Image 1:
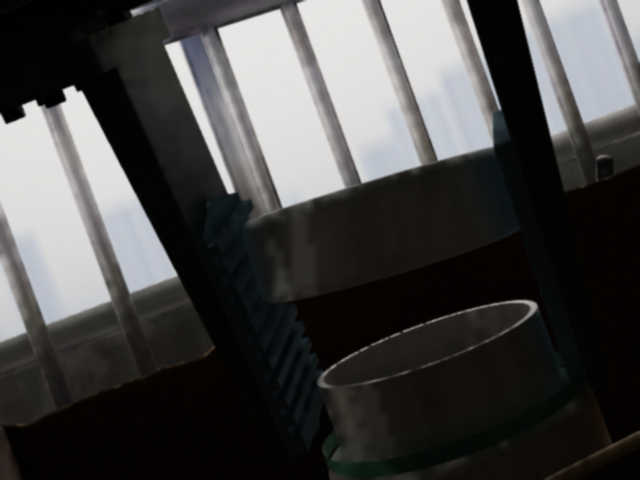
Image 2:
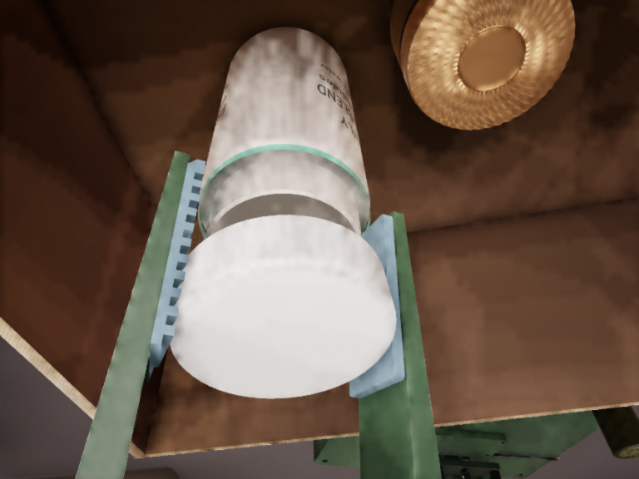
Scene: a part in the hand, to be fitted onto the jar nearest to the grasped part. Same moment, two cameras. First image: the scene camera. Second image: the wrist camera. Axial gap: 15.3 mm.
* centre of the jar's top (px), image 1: [425, 342]
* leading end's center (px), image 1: [393, 265]
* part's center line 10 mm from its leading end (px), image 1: [378, 213]
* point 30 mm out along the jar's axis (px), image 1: [368, 190]
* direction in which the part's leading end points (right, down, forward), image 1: [0.29, 0.96, 0.02]
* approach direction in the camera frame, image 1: [0.35, 0.94, 0.03]
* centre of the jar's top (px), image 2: [284, 252]
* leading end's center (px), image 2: [282, 290]
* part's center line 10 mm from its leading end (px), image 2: [284, 323]
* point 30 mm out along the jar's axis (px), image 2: [282, 345]
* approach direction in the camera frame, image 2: [-0.04, -0.68, 0.73]
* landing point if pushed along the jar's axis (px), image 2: [283, 247]
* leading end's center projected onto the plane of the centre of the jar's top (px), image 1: [421, 341]
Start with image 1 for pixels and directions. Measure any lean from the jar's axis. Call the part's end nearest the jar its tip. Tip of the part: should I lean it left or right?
Right.
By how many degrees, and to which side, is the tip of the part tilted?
4° to the left
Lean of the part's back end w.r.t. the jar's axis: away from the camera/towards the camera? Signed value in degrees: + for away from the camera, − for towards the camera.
1
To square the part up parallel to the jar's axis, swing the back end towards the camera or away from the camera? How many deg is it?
towards, 1°
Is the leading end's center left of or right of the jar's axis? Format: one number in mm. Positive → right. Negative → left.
-1
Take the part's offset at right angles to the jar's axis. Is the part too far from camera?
Yes
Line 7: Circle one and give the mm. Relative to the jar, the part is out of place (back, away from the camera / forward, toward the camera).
Back, away from the camera, 2 mm
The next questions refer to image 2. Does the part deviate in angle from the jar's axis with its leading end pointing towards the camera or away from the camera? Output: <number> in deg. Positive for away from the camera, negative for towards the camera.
1
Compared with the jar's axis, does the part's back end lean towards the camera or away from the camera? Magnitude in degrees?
towards, 1°
